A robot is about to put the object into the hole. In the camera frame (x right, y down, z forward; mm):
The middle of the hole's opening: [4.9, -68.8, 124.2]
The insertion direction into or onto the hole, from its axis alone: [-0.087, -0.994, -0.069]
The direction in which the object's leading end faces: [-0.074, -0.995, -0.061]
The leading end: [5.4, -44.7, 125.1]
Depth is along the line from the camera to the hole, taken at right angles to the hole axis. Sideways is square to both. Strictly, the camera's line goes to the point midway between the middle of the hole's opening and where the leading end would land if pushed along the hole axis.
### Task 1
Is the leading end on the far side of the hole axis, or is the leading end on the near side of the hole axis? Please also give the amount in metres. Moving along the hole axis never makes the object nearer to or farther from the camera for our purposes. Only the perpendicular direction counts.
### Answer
0.0008 m to the near side
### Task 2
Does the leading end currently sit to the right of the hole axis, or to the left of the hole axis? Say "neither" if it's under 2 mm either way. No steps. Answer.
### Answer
neither
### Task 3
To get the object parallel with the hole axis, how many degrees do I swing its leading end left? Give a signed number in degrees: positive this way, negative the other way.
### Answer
1
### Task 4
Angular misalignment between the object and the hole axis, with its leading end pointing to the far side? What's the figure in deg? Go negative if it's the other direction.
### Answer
1
